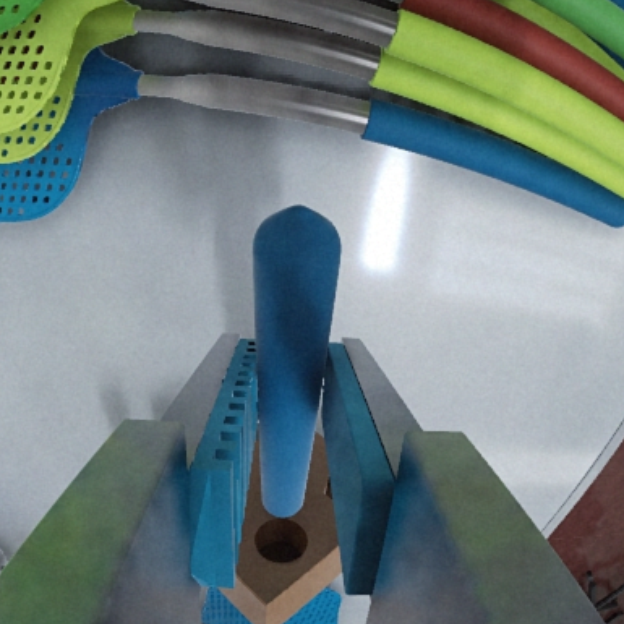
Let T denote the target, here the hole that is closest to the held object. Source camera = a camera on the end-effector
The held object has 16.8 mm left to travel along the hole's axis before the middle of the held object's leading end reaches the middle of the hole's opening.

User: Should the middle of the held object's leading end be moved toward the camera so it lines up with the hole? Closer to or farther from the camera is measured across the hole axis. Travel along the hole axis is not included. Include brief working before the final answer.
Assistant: Leading end at (282, 498), hole at (281, 540)
Gap along the axis ≈ 16.8 mm
Pushed straight in, it lands at (280, 529)
Its miss has a component of 10.6 px away from the camera
Scale that way ≈ 2.59 px/mm
Offset = 10.6 / 2.59 = 4.1 mm
=> yes

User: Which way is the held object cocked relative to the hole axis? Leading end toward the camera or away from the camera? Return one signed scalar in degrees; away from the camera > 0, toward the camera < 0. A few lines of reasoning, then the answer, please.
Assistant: If it were straight, the held object would be seen about 37° from end-on
It's seen about 22° from end-on
Its tail end leans 37 - 22 = 15° toward the camera, so its leading end points away from the camera
=> 15

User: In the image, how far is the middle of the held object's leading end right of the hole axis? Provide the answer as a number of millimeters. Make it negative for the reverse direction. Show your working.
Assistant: Leading end at (282, 498), hole at (281, 540)
Gap along the axis ≈ 16.8 mm
Pushed straight in, it lands at (280, 529)
Its miss has a component of 1.4 px left
Scale that way ≈ 3.13 px/mm
Offset = 1.4 / 3.13 = 0.4 mm
=> -0.4
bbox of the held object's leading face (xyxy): [261, 479, 303, 518]
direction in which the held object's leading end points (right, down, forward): [-0.02, 0.59, 0.81]
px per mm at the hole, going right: 3.2
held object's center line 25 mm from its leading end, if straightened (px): (286, 439)
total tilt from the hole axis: 15 degrees
